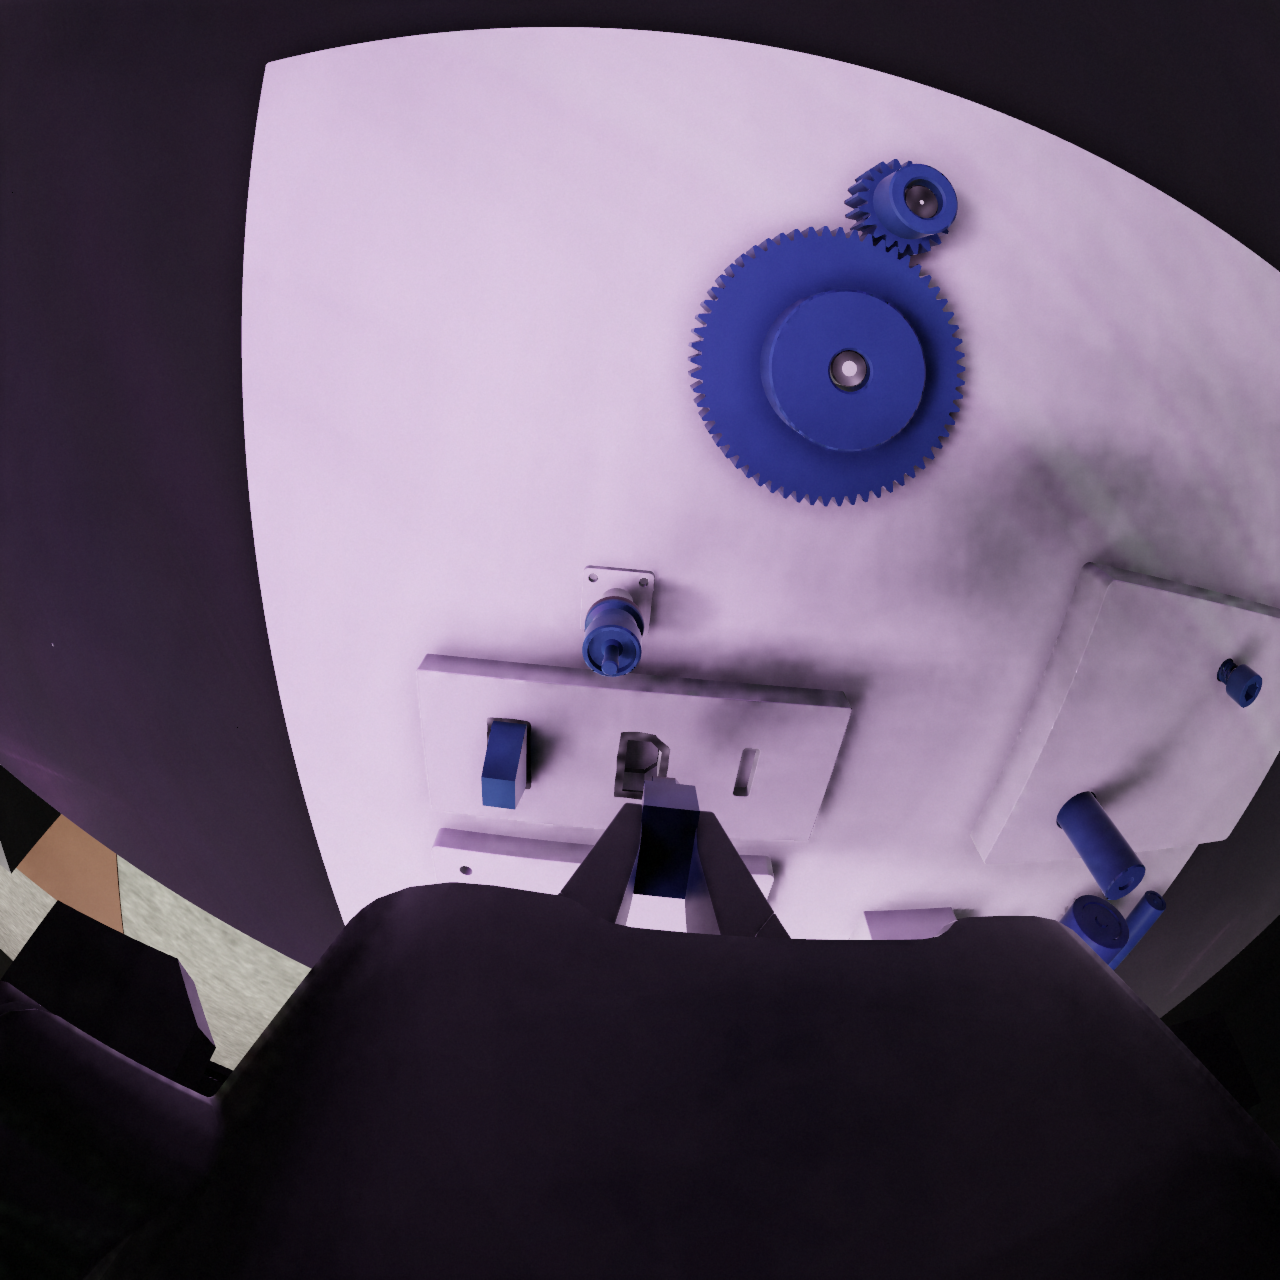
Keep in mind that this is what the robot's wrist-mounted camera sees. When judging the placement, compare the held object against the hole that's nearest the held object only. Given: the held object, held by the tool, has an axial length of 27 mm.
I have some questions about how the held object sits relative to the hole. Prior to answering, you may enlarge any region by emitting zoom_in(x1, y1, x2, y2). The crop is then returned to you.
zoom_in(490, 660, 760, 930)
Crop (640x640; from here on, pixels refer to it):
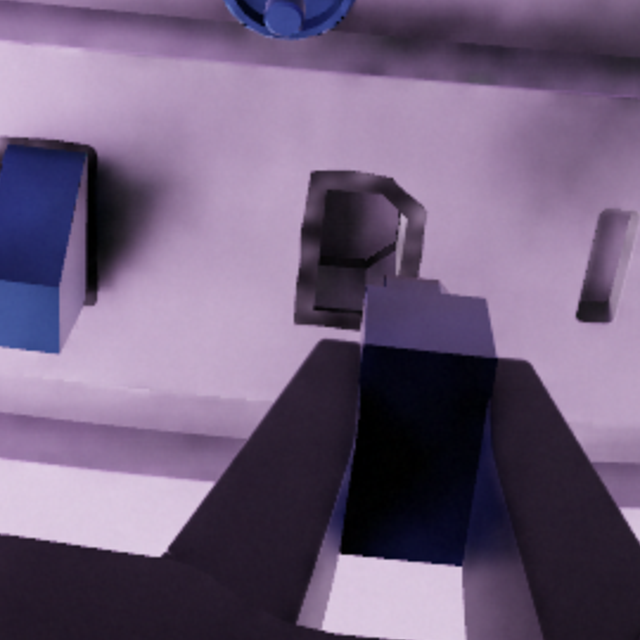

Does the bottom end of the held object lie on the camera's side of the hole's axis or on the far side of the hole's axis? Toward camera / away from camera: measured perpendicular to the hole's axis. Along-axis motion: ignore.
camera's side

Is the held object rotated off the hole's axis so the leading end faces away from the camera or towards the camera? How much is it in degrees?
away, 21.0°

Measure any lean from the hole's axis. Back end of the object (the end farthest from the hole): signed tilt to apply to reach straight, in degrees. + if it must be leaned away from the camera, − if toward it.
21.0°

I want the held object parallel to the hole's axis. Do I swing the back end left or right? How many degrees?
right, 0.4°
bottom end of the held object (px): (411, 351)
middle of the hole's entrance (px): (360, 255)
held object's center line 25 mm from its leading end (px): (415, 451)
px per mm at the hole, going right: 8.7
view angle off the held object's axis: 21.2°

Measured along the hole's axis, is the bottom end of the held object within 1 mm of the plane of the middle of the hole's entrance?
no
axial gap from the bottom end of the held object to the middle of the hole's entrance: 18.7 mm
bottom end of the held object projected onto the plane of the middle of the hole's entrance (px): (408, 243)
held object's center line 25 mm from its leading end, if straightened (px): (416, 530)
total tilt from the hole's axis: 21.0°
